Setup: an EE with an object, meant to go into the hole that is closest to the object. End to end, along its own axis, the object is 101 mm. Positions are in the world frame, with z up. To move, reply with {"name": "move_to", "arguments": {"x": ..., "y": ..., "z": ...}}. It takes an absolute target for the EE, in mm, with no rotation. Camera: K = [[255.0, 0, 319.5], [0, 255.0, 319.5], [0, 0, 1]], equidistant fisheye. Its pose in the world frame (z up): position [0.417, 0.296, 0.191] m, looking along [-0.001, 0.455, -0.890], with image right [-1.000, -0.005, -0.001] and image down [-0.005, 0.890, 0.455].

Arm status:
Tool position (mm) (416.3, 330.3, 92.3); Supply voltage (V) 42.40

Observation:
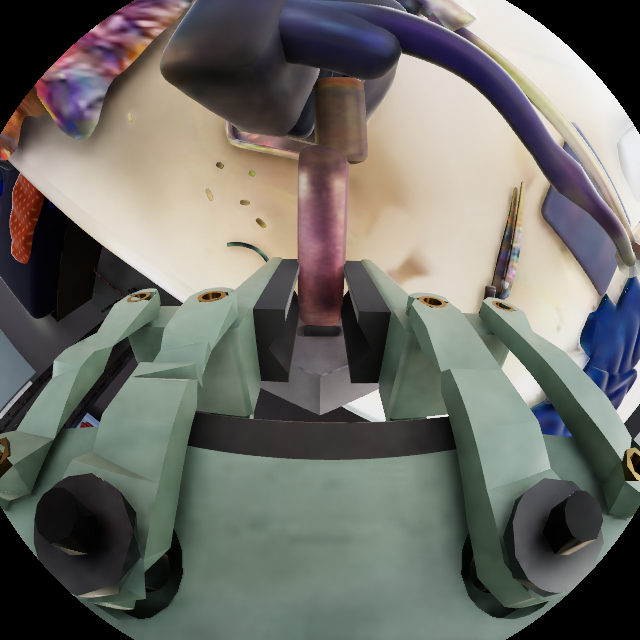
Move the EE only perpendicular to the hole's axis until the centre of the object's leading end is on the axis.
{"name": "move_to", "arguments": {"x": 416.5, "y": 330.3, "z": 87.4}}
